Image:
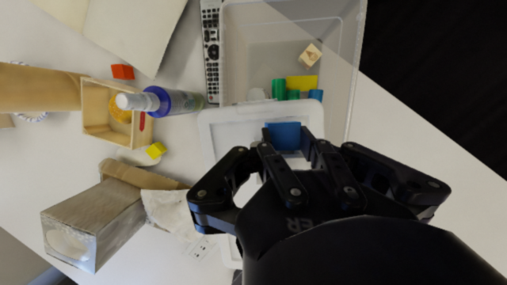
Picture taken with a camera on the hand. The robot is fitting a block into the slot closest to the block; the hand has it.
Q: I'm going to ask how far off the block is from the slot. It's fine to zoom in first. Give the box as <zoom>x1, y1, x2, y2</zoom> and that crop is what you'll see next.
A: <zoom>210, 100, 310, 200</zoom>
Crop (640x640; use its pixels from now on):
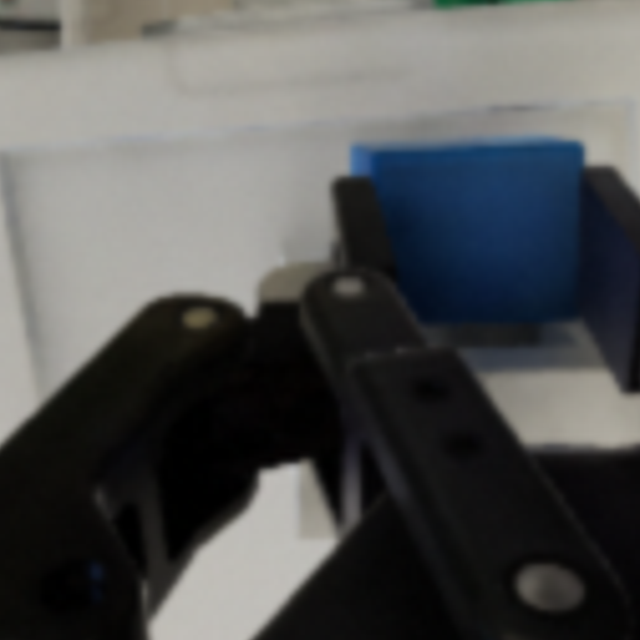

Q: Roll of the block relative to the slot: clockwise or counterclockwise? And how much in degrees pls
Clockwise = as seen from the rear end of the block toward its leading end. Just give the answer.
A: 0°

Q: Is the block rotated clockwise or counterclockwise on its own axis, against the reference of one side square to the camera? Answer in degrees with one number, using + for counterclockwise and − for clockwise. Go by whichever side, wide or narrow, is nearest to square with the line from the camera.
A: 11

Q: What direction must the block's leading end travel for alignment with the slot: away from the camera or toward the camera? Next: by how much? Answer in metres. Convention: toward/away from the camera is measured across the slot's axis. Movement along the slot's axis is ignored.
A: Can't tell exactly from this view: probably between 0.007 m toward and 0.006 m away. A closer look or another angle would help.
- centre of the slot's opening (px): [458, 331]
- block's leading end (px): [461, 313]
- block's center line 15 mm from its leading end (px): [462, 228]
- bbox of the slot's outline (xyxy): [344, 316, 580, 349]
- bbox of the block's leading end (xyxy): [351, 299, 580, 330]
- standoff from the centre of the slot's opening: 0.003 m
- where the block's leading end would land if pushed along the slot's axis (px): [461, 329]
